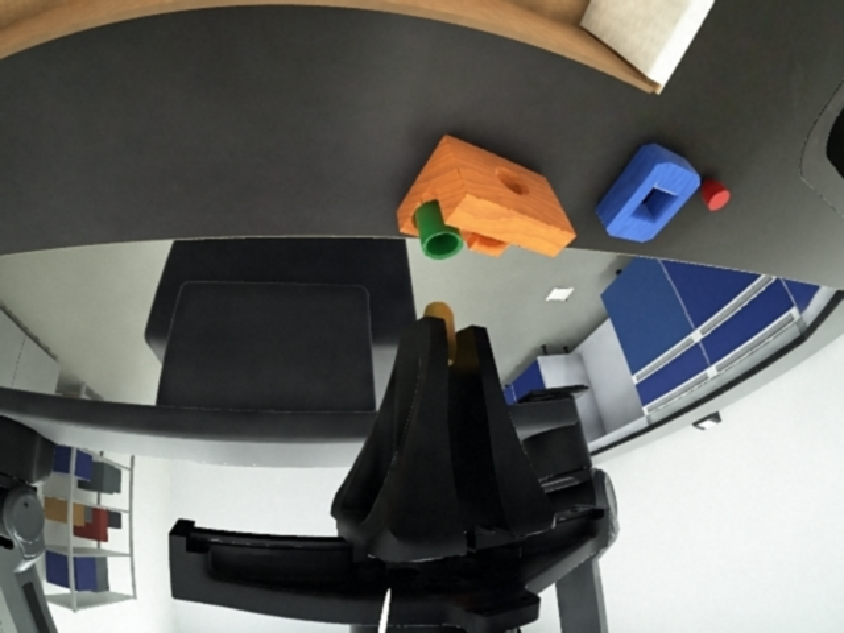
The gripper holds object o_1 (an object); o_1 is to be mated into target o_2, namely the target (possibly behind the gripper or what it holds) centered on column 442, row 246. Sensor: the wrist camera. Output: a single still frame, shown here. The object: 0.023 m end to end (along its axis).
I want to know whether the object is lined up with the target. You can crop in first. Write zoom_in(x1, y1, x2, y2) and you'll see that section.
zoom_in(350, 200, 490, 340)
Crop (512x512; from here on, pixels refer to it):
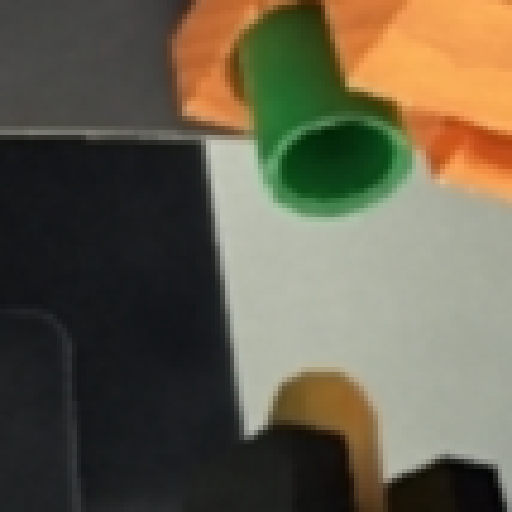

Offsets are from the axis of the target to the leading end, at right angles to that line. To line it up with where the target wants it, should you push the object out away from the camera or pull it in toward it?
Push out

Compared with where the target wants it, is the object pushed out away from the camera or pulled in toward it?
Pulled in

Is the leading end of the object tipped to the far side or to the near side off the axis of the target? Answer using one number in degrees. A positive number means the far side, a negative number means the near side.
-1

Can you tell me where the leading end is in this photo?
(317, 389)

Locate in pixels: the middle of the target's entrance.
(338, 169)

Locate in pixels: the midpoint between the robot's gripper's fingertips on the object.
(341, 473)

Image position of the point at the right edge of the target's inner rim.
(402, 155)

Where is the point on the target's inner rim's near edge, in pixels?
(330, 126)

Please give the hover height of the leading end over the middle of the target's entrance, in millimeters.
30 mm

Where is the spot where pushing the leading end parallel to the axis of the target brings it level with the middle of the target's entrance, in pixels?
(273, 170)
